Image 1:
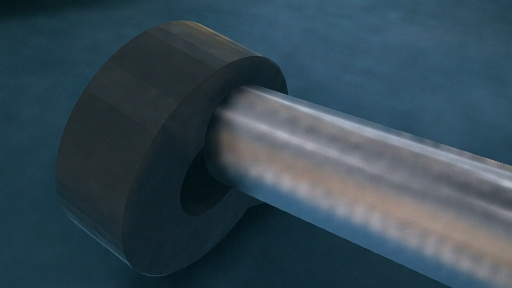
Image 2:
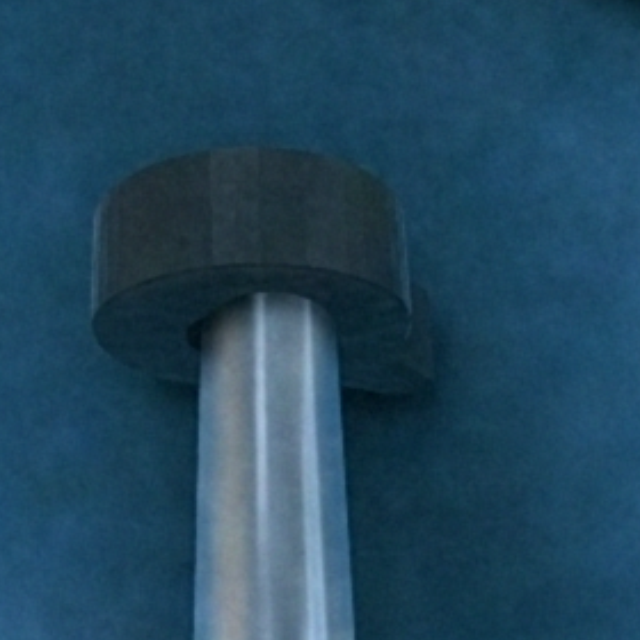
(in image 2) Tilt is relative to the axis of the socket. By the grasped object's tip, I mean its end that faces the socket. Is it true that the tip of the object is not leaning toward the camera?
Yes
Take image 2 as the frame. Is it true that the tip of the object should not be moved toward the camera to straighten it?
No
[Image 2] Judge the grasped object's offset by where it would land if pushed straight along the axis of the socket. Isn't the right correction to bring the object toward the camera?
No
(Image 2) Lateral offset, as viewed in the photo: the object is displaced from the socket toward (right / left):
Right
